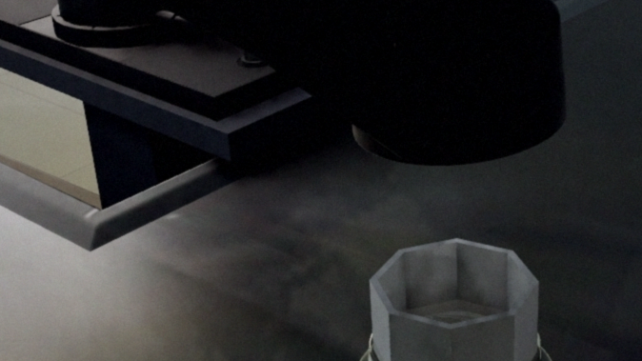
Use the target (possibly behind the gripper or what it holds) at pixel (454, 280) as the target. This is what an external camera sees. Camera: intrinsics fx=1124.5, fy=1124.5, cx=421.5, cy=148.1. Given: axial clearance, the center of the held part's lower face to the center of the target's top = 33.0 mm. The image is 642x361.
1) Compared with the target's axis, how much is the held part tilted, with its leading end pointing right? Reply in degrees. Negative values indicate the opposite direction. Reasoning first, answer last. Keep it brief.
Leading end at (459, 121)
10 mm back along its center line: (454, 66)
If it were straight, that would be at (458, 66)
The difference has a component of 4.4 px left
At about 5.96 px/mm, that's 4.4 / 5.96 = 0.7 mm
Its back end leans asin(0.7 / 10) = 4° that way, so its leading end points right
=> 4
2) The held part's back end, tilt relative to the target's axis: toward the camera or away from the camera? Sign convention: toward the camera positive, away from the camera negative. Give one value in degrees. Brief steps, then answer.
Leading end at (459, 121)
10 mm back along its center line: (454, 66)
If it were straight, that would be at (458, 66)
The difference has a component of 0.7 px away from the camera
At about 2.19 px/mm, that's 0.7 / 2.19 = 0.3 mm
Its back end leans asin(0.3 / 10) = 2° that way, so its leading end points toward the camera
=> -2
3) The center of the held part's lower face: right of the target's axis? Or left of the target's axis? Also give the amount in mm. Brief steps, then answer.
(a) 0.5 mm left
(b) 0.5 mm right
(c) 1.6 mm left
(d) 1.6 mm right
Leading end at (459, 121), target at (454, 280)
Gap along the axis ≈ 33.0 mm
Pushed straight on, it lands at (462, 284)
Its miss has a component of 8.8 px right
Scale that way ≈ 5.41 px/mm
Offset = 8.8 / 5.41 = 1.6 mm
=> d
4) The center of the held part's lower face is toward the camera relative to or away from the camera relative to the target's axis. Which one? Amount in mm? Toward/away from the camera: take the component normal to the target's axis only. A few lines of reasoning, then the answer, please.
Leading end at (459, 121), target at (454, 280)
Gap along the axis ≈ 33.0 mm
Pushed straight on, it lands at (462, 284)
Its miss has a component of 4.2 px toward the camera
Scale that way ≈ 2.92 px/mm
Offset = 4.2 / 2.92 = 1.4 mm
=> toward, 1.4 mm
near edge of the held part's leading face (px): (460, 166)
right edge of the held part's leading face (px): (567, 111)
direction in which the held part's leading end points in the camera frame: [0.10, 0.91, 0.40]
